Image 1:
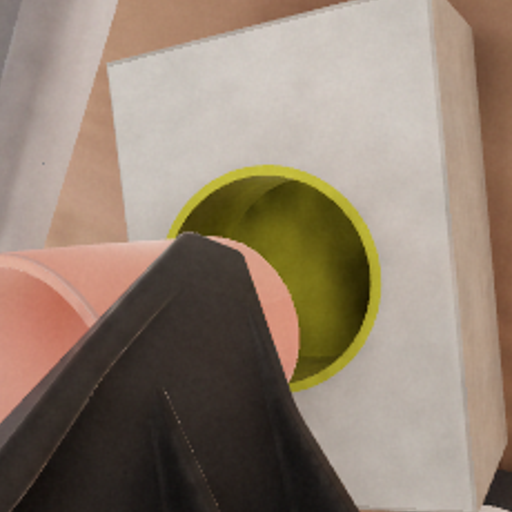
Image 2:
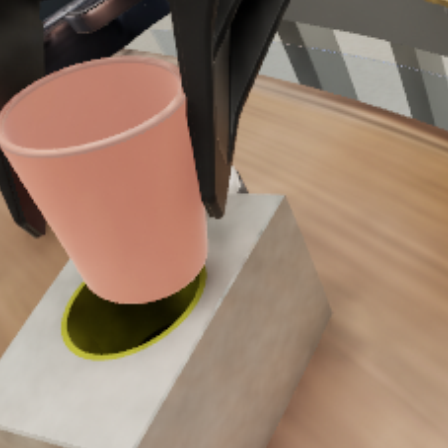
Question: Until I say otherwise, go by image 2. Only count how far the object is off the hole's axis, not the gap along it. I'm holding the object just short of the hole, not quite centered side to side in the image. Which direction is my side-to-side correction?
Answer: Leftward.

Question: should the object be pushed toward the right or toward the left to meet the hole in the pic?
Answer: toward the left

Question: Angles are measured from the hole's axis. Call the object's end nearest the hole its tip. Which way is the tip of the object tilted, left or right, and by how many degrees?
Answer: Left, 11 degrees

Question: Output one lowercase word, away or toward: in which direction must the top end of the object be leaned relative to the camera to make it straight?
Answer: away

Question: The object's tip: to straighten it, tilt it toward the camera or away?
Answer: Toward, by 7°.
